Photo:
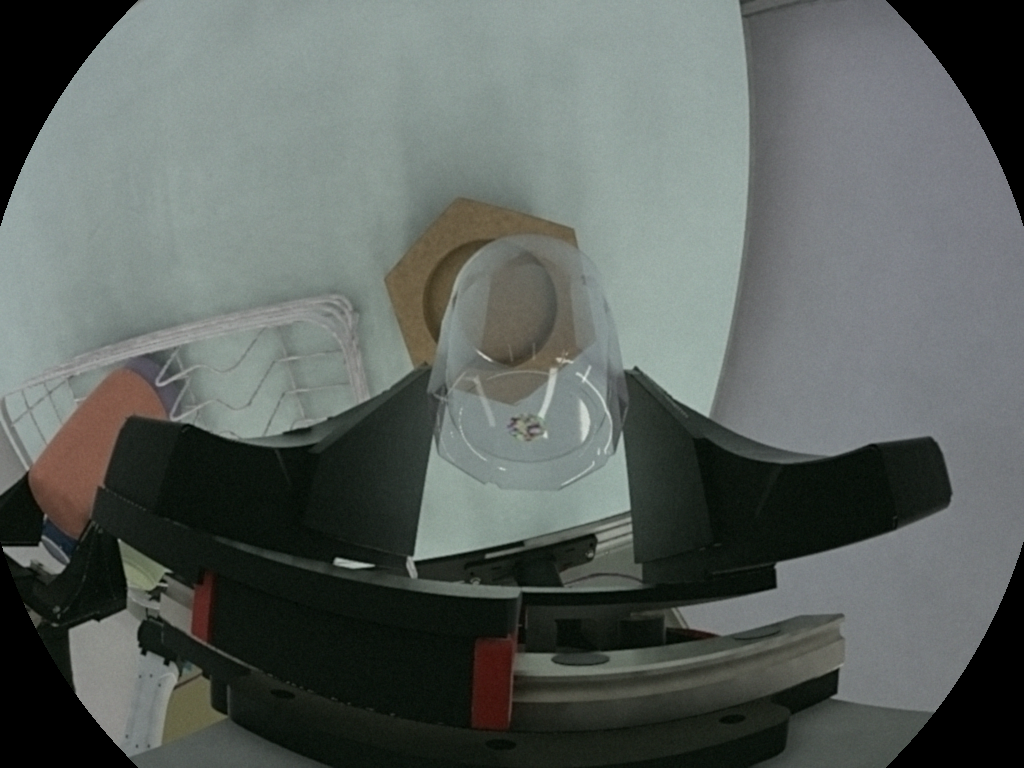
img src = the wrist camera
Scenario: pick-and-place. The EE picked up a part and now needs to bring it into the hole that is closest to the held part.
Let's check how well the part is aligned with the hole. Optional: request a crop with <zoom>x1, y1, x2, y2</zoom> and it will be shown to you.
<zoom>350, 90, 760, 500</zoom>
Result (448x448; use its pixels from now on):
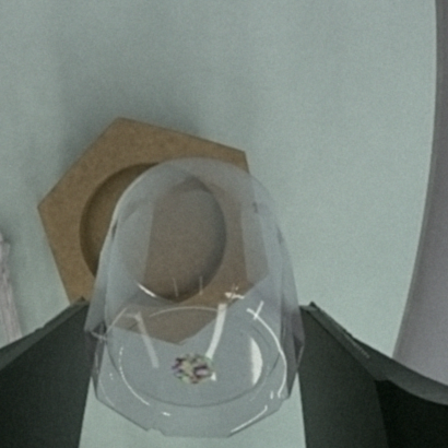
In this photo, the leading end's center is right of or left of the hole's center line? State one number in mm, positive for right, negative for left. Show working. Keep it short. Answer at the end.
Leading end at [196, 238], hole at [151, 237]
Gap along the axis ≈ 34.6 mm
Pushed straight in, it lands at [199, 224]
Its miss has a component of 48.0 px right
Scale that way ≈ 1.78 px/mm
Offset = 48.0 / 1.78 = 27.0 mm
Final answer: 27.0
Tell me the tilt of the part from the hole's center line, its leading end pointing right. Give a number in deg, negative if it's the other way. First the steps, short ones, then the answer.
Leading end at [196, 238]
50 mm back along its center line: [194, 298]
If it were straight, that would be at [191, 270]
The difference has a component of 3.4 px right
At about 2.75 px/mm, that's 3.4 / 2.75 = 1.2 mm
Its back end leans asin(1.2 / 50) = 1° that way, so its leading end points left
Final answer: -1
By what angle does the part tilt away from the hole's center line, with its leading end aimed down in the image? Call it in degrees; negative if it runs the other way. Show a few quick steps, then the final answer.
Leading end at [196, 238]
50 mm back along its center line: [194, 298]
If it were straight, that would be at [191, 270]
The difference has a component of 28.5 px down in the image
At about 2.59 px/mm, that's 28.5 / 2.59 = 11.0 mm
Its back end leans asin(11.0 / 50) = 13° that way, so its leading end points up in the image
Final answer: -13
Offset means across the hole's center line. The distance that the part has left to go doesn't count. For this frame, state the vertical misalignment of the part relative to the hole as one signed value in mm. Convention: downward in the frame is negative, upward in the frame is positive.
+7.9 mm
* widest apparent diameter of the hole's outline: 148 px
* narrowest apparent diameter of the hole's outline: 143 px
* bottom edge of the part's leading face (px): [195, 308]
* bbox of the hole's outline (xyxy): [79, 162, 226, 306]
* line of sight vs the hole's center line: 16°
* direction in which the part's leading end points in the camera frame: [0.06, -0.61, 0.79]
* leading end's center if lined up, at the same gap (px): [140, 253]
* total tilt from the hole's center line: 13°
